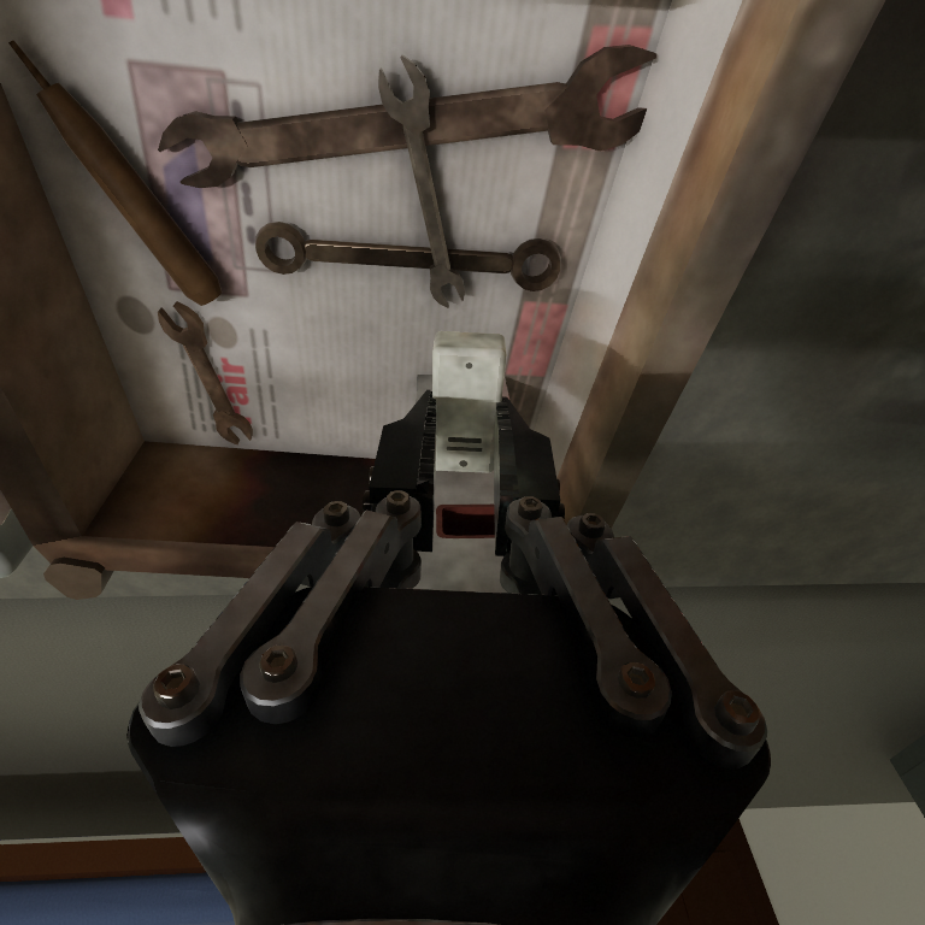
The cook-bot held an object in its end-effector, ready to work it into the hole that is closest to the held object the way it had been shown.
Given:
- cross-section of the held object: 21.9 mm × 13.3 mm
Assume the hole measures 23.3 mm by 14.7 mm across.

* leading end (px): (463, 462)
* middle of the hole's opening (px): (473, 520)
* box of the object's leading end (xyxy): [431, 449, 493, 475]
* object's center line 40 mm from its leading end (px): (468, 363)
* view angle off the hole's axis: 43°
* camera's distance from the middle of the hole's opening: 20.3 cm
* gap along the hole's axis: 23.6 mm
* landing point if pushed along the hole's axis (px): (460, 508)
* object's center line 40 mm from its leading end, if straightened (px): (468, 363)

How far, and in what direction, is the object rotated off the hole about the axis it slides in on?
4 degrees clockwise

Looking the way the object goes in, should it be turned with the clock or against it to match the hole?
Against it

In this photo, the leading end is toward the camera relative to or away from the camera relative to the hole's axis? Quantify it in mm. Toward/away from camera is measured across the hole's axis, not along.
away, 5.9 mm

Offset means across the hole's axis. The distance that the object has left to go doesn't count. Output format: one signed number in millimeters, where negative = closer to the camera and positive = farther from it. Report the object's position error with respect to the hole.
5.9

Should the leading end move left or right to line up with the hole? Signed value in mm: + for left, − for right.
-5.0

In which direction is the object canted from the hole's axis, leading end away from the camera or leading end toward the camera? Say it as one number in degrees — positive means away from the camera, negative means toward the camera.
-1

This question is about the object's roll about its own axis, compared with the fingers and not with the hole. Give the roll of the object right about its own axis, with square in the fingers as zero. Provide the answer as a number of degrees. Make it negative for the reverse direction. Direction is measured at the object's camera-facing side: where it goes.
1
